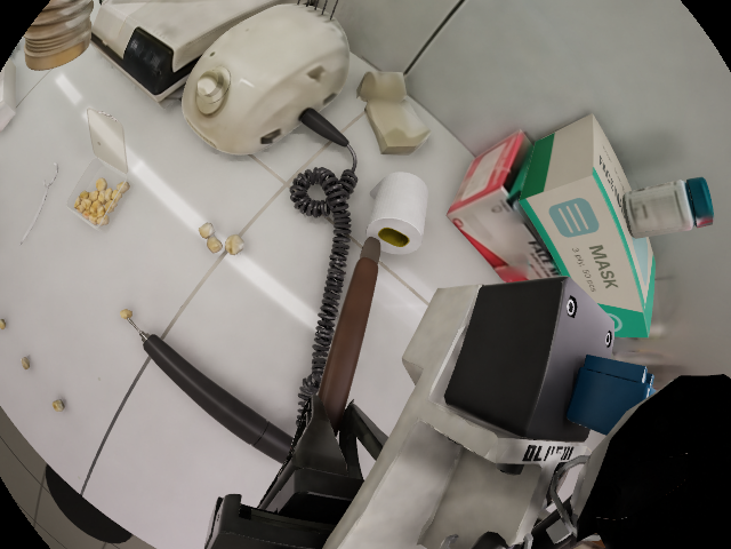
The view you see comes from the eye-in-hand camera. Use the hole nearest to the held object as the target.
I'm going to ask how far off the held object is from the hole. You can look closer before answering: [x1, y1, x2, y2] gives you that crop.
[330, 210, 450, 330]
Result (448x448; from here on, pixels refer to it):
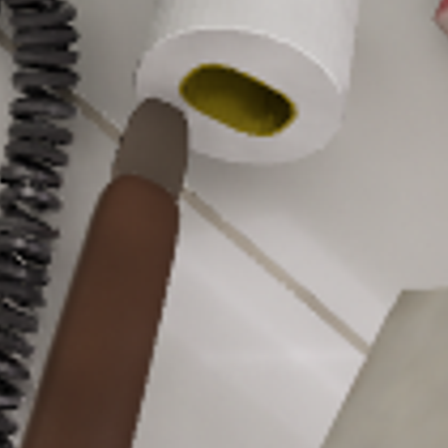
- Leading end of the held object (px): (167, 103)
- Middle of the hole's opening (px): (237, 101)
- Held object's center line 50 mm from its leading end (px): (111, 310)
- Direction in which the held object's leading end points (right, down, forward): [0.22, -0.82, 0.52]
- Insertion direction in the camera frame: [0.22, -0.84, 0.50]
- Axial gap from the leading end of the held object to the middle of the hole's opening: 0.11 cm
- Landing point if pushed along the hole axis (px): (168, 99)
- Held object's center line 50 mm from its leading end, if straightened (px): (111, 313)

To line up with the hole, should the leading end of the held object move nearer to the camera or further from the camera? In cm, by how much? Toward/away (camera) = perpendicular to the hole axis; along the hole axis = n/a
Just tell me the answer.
Nearer, 0.50 cm

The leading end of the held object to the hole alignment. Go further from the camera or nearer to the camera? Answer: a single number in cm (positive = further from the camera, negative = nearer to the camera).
-0.50

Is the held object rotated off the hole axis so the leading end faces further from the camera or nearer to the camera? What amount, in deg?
Further, 2°
